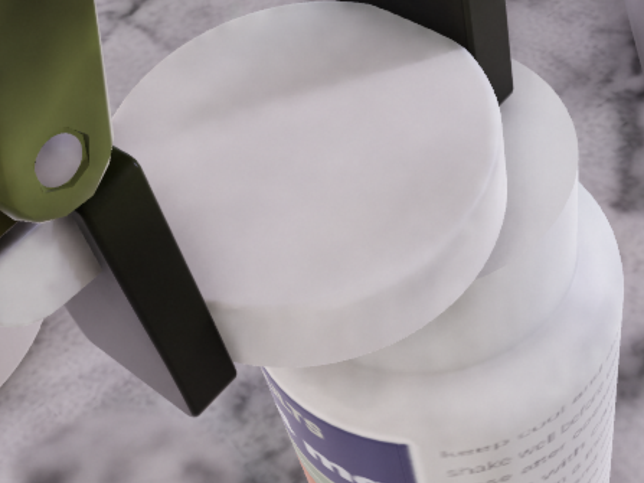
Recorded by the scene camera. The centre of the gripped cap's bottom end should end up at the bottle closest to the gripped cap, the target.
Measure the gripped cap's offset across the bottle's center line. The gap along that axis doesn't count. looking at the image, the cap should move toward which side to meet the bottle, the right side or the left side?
the right side

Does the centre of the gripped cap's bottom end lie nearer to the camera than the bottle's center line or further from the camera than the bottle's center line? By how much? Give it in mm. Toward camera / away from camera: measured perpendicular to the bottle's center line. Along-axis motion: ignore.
5.9 mm nearer

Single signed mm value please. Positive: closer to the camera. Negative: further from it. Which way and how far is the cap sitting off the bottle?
5.9

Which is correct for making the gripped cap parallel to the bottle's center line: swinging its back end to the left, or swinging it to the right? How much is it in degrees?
1° right

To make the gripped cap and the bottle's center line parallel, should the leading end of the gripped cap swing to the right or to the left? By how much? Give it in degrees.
1° left

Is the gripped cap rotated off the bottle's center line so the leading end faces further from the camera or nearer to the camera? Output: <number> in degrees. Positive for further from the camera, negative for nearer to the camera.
-1

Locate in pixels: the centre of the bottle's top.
(406,156)

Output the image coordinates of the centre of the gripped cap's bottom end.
(306,200)

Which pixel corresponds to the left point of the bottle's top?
(244,192)

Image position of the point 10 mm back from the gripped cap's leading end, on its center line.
(289,144)

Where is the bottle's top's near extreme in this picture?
(440,290)

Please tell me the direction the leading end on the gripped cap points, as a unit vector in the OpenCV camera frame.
[0.24, 0.60, 0.77]

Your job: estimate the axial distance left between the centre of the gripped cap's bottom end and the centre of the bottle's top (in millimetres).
3.0

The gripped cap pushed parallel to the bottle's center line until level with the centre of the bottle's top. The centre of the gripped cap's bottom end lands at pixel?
(310,215)

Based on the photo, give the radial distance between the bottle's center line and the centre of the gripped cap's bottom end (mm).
14.2
